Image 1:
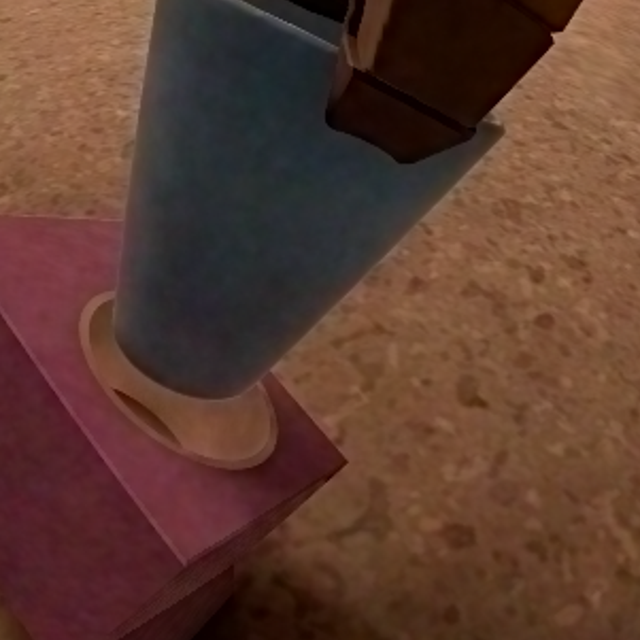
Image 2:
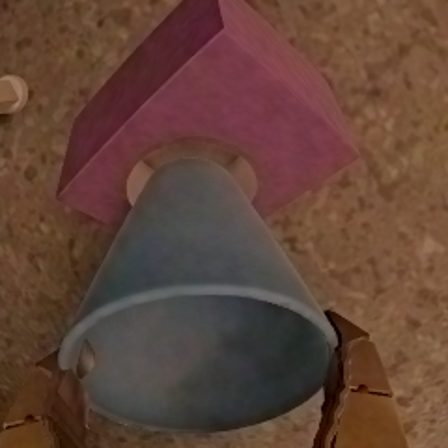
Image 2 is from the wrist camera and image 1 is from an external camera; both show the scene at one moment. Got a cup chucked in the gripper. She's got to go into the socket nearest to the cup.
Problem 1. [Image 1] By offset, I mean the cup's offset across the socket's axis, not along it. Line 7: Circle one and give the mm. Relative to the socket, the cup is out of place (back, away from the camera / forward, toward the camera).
Forward, toward the camera, 2 mm
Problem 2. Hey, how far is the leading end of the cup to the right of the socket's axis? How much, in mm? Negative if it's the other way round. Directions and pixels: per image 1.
-4
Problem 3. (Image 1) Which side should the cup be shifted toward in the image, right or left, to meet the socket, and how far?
Right, 4 mm
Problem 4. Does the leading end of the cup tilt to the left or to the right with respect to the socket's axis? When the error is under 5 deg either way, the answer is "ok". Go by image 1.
Right
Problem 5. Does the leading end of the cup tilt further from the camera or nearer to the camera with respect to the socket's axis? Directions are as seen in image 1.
Further
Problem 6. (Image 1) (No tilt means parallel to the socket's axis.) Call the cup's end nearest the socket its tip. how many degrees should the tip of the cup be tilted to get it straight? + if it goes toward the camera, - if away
+5°
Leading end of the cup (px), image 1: [183, 350]
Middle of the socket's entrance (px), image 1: [183, 373]
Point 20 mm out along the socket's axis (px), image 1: [225, 323]
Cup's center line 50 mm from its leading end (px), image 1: [260, 192]
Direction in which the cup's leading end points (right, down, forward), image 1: [-0.40, 0.76, 0.51]
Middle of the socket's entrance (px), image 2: [191, 191]
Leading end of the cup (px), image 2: [190, 195]
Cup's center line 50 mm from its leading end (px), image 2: [194, 277]
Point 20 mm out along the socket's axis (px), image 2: [193, 224]
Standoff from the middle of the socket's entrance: 7 mm
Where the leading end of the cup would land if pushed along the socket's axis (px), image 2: [189, 184]
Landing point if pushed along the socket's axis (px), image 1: [170, 367]
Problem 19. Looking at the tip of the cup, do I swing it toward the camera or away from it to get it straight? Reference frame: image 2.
Toward
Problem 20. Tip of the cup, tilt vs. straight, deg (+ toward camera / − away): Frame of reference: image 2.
-12°
